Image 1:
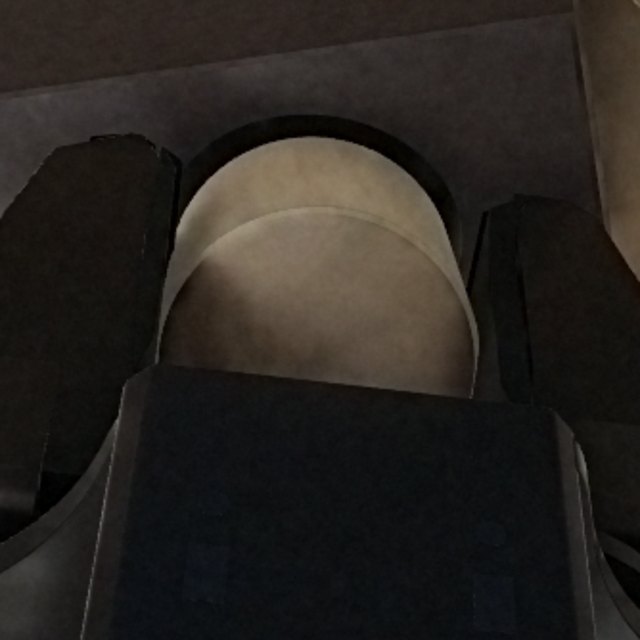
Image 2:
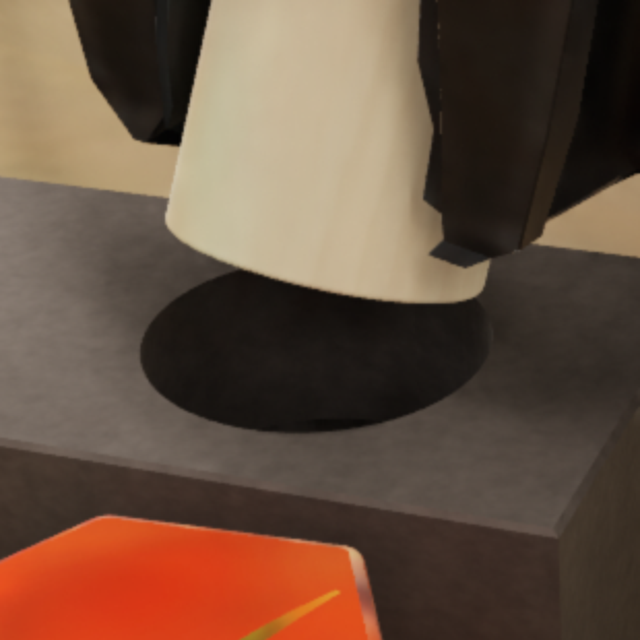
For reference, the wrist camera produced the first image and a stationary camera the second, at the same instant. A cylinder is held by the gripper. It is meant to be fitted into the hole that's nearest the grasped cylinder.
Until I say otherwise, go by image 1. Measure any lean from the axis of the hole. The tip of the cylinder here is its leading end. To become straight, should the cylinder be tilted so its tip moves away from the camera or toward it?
It should be tilted so its tip moves toward the camera.
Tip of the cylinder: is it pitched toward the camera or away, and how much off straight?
Away, 22°
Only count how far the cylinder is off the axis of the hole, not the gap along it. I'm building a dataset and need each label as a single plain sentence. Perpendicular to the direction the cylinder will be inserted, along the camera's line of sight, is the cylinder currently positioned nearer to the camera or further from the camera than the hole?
It is positioned nearer to the camera.
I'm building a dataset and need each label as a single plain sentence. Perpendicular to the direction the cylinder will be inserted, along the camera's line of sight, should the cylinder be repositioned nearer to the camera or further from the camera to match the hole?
It should be repositioned further from the camera.
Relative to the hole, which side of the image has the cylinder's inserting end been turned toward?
Left
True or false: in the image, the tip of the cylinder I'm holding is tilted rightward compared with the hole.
False
